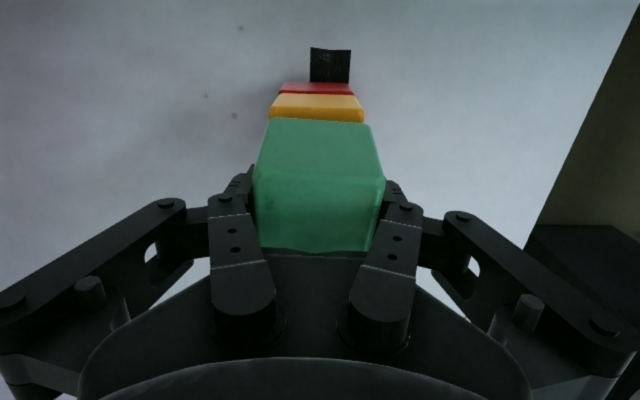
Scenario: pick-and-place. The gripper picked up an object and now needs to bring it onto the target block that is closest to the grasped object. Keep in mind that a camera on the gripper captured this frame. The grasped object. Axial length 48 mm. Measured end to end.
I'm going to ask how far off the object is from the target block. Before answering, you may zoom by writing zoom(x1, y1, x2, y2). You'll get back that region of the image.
zoom(220, 70, 440, 290)
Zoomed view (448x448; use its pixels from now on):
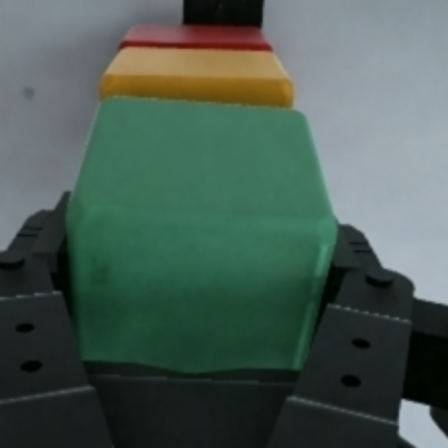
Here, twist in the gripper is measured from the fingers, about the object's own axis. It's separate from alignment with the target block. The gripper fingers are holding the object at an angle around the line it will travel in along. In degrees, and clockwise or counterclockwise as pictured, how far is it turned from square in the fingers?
2 degrees, clockwise
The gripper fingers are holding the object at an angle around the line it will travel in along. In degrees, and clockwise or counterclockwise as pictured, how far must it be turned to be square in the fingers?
2 degrees, counterclockwise
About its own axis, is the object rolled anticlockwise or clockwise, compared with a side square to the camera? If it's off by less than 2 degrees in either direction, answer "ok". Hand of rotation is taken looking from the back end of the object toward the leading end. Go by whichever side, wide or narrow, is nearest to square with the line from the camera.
clockwise
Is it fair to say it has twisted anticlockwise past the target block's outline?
No
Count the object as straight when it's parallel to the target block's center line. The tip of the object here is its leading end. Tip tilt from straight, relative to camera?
12° toward the camera.
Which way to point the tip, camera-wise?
Away from the camera.
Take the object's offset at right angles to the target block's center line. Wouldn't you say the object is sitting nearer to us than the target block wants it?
No
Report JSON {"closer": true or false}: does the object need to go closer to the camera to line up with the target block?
{"closer": true}
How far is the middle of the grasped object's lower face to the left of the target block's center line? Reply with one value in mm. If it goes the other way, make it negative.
-0.6
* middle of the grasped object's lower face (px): (197, 188)
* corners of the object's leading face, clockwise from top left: (100, 91), (307, 107), (277, 268), (104, 258)
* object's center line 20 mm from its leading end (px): (196, 235)
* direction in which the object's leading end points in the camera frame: [0.00, -0.62, 0.78]
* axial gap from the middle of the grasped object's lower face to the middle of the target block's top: 5.9 mm
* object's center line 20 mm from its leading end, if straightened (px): (197, 219)
